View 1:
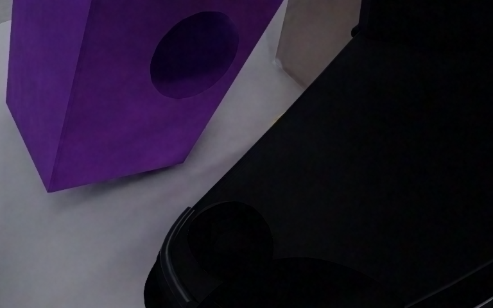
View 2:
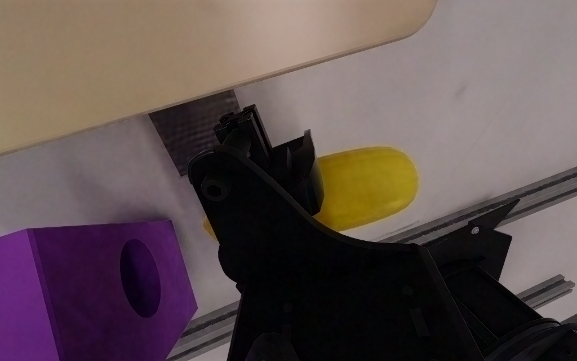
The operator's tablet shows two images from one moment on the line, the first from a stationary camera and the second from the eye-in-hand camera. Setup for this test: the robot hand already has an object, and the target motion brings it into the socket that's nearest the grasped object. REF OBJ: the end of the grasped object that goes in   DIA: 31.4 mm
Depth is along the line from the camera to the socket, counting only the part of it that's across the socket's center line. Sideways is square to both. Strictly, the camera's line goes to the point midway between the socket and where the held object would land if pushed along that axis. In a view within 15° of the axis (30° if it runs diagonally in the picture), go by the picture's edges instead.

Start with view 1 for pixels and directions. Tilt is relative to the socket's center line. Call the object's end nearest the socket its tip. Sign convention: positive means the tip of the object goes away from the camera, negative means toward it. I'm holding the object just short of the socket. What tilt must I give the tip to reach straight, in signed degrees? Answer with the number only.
-12

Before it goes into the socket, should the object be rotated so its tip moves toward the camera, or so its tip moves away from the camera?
It should be rotated so its tip moves toward the camera.

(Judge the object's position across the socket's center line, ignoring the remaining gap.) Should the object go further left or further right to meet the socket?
left

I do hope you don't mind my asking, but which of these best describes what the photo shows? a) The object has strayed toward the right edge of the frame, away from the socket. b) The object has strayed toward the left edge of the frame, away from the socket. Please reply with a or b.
a

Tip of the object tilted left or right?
Left

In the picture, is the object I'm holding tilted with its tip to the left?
Yes

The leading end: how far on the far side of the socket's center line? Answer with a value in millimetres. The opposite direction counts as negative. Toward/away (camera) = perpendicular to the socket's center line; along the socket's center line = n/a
11.0

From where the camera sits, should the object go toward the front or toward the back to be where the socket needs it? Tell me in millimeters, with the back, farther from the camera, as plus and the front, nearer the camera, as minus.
-11.0 mm

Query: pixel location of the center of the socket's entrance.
[197, 59]

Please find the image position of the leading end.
[274, 121]

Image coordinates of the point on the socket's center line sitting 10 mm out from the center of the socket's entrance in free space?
[213, 78]

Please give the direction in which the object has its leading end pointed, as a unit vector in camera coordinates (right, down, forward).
[-0.67, -0.51, 0.53]

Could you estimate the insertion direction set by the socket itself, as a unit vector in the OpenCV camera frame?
[-0.59, -0.74, 0.33]

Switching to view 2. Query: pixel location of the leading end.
[204, 225]

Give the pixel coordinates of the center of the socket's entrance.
[142, 276]

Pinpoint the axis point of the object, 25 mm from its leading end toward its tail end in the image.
[254, 212]

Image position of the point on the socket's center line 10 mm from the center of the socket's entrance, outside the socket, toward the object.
[165, 268]

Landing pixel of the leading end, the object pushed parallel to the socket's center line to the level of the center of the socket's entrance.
[135, 249]

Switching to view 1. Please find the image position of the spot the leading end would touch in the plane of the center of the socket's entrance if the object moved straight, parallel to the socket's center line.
[222, 63]
